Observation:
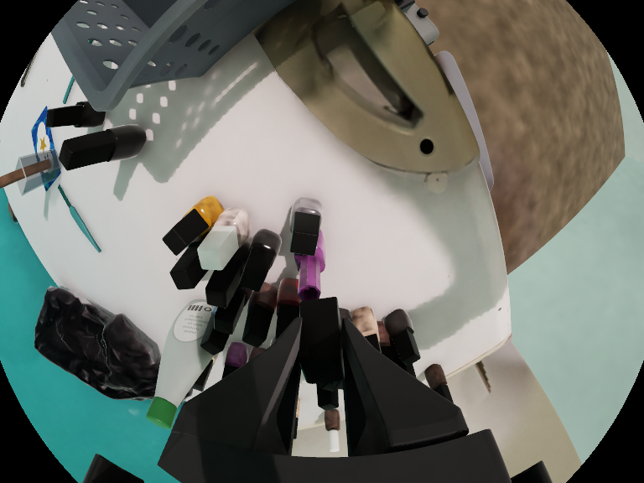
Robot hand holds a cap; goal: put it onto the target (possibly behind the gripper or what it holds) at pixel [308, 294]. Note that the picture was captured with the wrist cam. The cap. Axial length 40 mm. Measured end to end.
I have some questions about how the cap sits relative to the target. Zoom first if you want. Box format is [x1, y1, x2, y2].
[220, 210, 430, 420]
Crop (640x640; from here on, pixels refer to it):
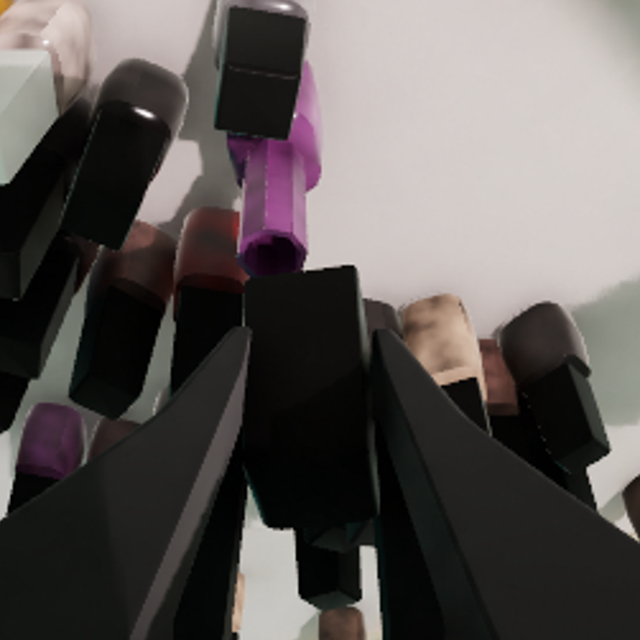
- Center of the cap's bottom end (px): (308, 315)

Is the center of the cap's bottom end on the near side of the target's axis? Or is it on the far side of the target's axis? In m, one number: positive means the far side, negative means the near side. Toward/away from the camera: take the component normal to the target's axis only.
-0.0065

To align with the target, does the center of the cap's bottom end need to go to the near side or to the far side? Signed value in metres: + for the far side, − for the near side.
0.0065
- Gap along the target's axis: 0.0248 m
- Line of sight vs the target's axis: 39°

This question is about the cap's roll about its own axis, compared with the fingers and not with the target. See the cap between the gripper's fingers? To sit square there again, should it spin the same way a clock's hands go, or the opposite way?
It should spin the same way as a clock's hands, by 10°.

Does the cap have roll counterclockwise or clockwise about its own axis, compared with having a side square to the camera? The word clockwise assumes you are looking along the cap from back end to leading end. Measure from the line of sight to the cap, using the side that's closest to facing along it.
Counterclockwise
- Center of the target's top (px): (271, 256)
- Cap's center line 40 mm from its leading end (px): (314, 497)

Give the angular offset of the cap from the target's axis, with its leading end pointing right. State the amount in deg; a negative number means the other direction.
1
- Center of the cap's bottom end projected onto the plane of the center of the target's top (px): (305, 232)
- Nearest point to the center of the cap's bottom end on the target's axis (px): (269, 341)
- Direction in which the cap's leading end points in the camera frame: [-0.02, -0.36, 0.93]
